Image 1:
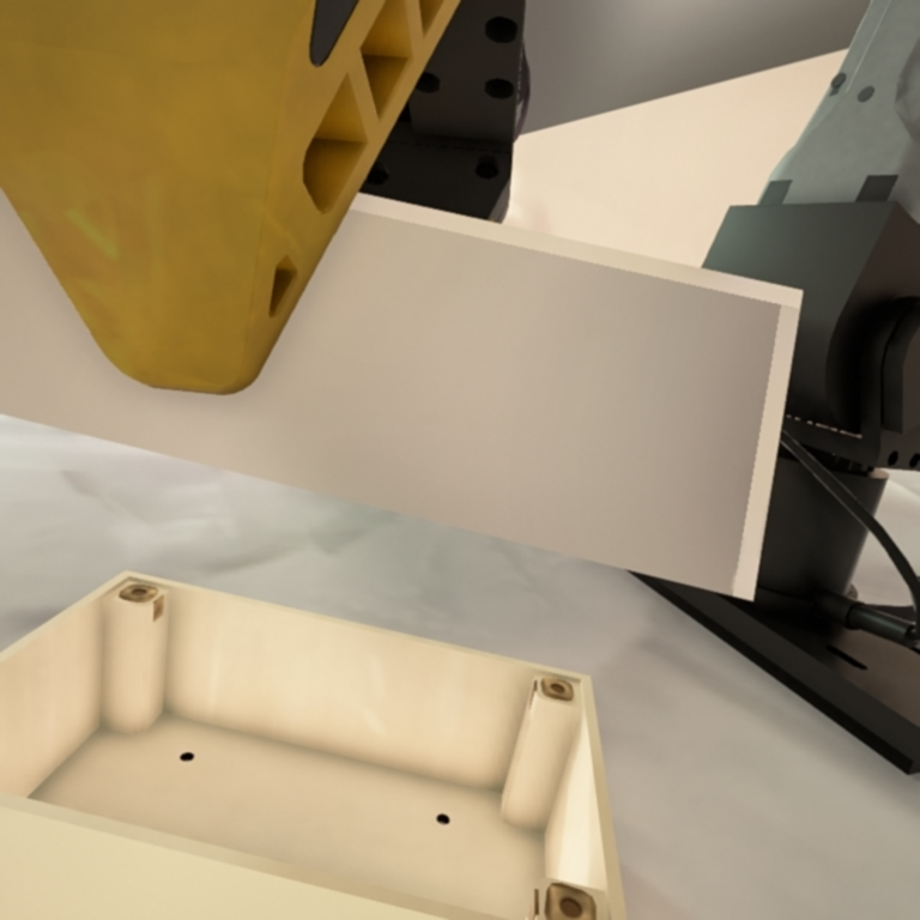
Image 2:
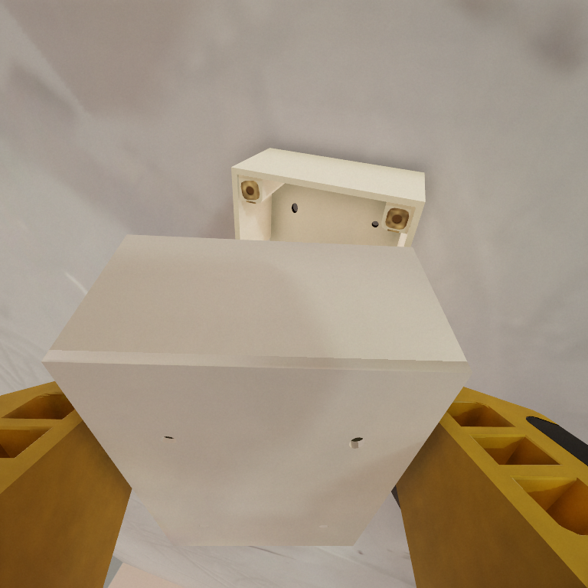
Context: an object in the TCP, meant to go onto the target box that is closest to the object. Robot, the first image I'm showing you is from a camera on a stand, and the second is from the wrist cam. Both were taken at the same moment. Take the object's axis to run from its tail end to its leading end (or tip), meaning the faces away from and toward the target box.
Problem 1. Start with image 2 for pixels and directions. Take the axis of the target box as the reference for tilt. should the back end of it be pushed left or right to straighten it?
left
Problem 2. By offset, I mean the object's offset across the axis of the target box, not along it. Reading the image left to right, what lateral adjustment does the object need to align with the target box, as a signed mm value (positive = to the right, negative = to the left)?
+0.8 mm
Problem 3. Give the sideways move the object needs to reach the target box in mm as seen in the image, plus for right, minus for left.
+0.8 mm
